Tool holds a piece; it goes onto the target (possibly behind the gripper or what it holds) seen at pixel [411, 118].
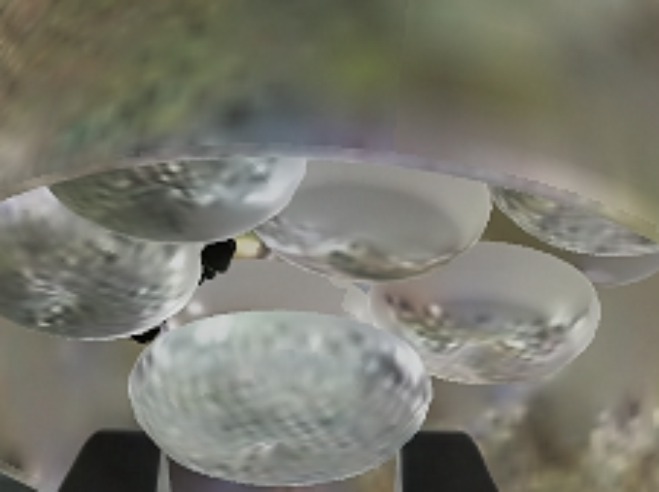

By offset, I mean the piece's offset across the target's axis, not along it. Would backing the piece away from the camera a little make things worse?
Yes
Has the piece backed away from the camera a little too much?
Yes
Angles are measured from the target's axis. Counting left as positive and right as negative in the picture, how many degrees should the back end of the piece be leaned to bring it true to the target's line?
4.8°
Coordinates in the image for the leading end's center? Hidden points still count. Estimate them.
[281, 376]
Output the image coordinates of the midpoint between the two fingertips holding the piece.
[295, 452]
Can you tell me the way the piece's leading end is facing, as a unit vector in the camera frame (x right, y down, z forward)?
[-0.02, -0.81, 0.59]
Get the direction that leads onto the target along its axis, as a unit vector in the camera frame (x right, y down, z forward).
[0.07, -0.80, 0.60]
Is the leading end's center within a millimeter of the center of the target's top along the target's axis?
no
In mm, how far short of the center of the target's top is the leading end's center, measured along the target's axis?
13.8 mm
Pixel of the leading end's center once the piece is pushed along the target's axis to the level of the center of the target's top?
[310, 153]
